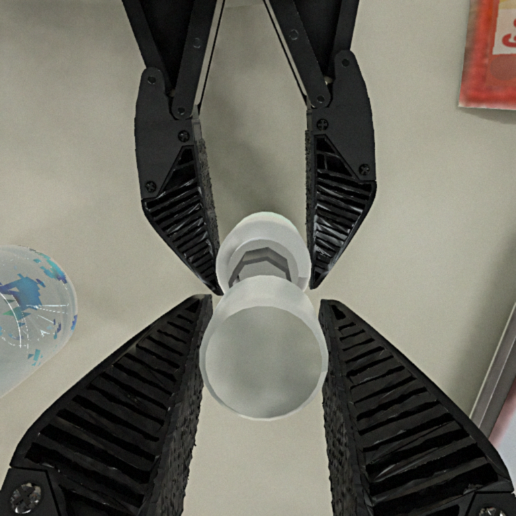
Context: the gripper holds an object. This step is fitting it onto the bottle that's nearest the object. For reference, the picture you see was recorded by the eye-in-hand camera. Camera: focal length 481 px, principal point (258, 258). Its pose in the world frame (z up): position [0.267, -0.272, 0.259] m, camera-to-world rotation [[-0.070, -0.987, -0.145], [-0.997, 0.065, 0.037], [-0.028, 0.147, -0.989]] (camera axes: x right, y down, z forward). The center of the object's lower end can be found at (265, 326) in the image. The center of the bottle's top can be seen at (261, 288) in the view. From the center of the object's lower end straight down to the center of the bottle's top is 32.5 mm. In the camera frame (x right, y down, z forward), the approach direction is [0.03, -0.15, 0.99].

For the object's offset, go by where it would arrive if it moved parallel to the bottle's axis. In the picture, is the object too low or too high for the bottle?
It's too low in the picture.

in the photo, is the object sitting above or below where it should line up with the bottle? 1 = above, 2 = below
2

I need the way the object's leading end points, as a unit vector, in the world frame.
[0.00, 0.00, -1.00]

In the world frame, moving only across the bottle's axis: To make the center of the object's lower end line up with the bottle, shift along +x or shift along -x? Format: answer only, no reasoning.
+x

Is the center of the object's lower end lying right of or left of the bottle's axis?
right

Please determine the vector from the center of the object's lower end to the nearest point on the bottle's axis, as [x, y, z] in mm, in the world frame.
[3.1, 1.5, 0.0]

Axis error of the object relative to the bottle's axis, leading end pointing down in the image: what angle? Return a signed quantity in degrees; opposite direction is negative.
0

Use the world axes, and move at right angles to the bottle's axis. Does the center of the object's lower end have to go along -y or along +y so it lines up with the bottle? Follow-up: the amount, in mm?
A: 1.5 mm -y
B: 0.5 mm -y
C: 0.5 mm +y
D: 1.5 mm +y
D

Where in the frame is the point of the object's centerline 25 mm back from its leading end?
(263, 360)

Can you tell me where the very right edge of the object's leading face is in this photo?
(317, 326)

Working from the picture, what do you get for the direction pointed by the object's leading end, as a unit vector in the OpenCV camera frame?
[0.03, -0.14, 0.99]

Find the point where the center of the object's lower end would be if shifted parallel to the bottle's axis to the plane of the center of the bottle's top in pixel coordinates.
(266, 297)
